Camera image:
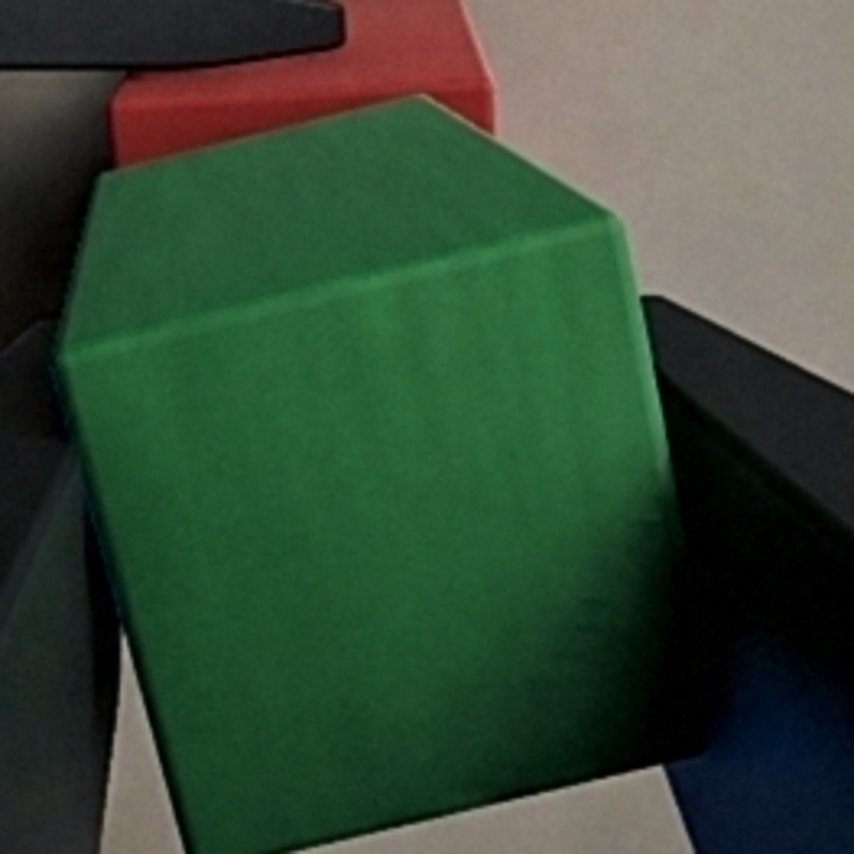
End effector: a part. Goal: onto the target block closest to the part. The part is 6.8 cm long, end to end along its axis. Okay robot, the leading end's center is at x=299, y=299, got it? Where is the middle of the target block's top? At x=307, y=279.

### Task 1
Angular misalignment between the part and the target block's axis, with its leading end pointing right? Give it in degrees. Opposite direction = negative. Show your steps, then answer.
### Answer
Leading end at x=299, y=299
50 mm back along its center line: x=361, y=462
If it were straight, that would be at x=265, y=551
The difference has a component of 83.2 px right
At about 17.36 px/mm, that's 83.2 / 17.36 = 4.8 mm
Its tail end leans asin(4.8 / 50) = 6° that way, so its leading end points left
Final answer: -6
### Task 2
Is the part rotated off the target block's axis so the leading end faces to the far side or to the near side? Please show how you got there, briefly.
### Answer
If it were straight, the part would be seen about 17° from end-on
It's seen about 11° from end-on
Its tail end leans 17 - 11 = 6° to the near side, so its leading end points to the far side
Final answer: Far side
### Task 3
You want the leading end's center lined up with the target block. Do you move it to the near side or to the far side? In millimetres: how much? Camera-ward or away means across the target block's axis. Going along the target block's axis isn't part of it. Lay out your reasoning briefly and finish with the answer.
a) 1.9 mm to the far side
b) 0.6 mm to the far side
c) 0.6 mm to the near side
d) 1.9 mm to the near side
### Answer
Leading end at x=299, y=299, target block at x=307, y=279
Gap along the axis ≈ 3.8 mm
Pushed straight on, it lands at x=300, y=286
Its miss has a component of 7.3 px to the far side
Scale that way ≈ 11.41 px/mm
Offset = 7.3 / 11.41 = 0.6 mm
Final answer: c
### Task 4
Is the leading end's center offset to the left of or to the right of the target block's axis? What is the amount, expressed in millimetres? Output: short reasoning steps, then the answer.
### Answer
Leading end at x=299, y=299, target block at x=307, y=279
Gap along the axis ≈ 3.8 mm
Pushed straight on, it lands at x=300, y=286
Its miss has a component of 6.1 px left
Scale that way ≈ 11.88 px/mm
Offset = 6.1 / 11.88 = 0.5 mm
Final answer: Left, 0.5 mm
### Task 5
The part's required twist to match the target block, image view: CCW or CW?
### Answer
CW
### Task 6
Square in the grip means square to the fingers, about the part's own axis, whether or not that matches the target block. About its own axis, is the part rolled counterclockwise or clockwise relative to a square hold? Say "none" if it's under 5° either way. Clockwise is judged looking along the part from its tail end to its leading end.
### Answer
Counterclockwise
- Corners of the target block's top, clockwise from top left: x=101, y=100, x=496, y=77, x=504, y=450, x=135, y=465
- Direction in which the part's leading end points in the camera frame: [-0.03, -0.25, 0.97]
